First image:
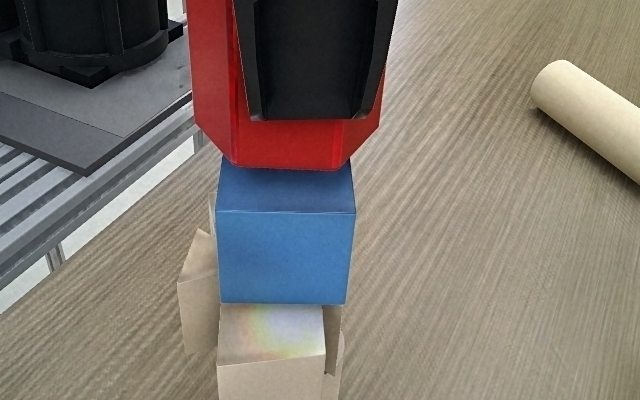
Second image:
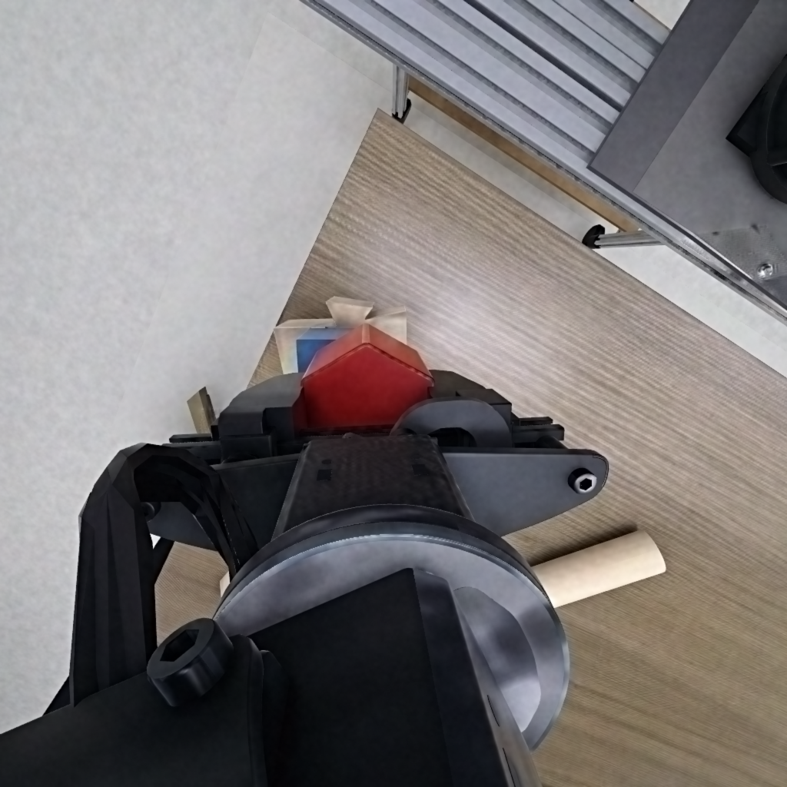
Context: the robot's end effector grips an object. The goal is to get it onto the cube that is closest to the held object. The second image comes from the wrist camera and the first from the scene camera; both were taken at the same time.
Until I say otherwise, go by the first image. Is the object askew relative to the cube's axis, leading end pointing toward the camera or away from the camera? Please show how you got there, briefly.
Leading end at [287, 125]
10 mm back along its center line: [288, 87]
If it were straight, that would be at [288, 89]
The difference has a component of 1.3 px away from the camera
At about 2.18 px/mm, that's 1.3 / 2.18 = 0.6 mm
Its tail end leans asin(0.6 / 10) = 3° that way, so its leading end points toward the camera
Final answer: toward

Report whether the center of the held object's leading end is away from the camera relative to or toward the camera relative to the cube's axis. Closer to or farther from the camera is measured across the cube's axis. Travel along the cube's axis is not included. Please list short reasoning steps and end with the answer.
The first image: leading end at [287, 125], cube at [286, 170]
The second image: leading end at [366, 379], cube at [335, 377]
Let g be the gap along the axis, d the offset away from the first image's camera, and s the offset to the right in the first image
s ≈ -0.2 mm
In the first image it looks 10.9 mm out along the axis: 0.8 g + 0.6 d = 10.9
In the second image it looks 11.5 mm across the axis (right is positive): 0.91 d + 0.42 s = 11.5
Solving: g = 4.1 mm, d = 12.7 mm
Final answer: away

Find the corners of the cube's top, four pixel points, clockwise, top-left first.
[224, 131], [348, 135], [358, 214], [213, 211]

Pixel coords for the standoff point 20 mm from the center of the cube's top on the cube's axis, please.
[289, 94]

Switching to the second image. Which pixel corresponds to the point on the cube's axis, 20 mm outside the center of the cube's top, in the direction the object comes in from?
[328, 392]

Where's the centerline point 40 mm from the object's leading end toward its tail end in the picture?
[367, 415]

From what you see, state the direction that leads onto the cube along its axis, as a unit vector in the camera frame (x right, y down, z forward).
[-0.01, -0.31, 0.95]

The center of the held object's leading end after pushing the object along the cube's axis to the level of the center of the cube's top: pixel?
[367, 377]

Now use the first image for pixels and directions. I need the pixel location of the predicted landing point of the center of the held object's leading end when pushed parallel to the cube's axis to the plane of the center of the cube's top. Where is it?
[286, 138]

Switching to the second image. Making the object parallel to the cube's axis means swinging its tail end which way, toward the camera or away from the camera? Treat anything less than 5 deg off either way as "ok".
ok

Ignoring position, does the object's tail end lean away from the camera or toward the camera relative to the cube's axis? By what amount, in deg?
toward, 1 deg

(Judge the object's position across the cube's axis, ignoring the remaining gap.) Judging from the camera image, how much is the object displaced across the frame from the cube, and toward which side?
12.1 mm toward the right

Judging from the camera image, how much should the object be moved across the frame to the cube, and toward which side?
12.1 mm toward the left
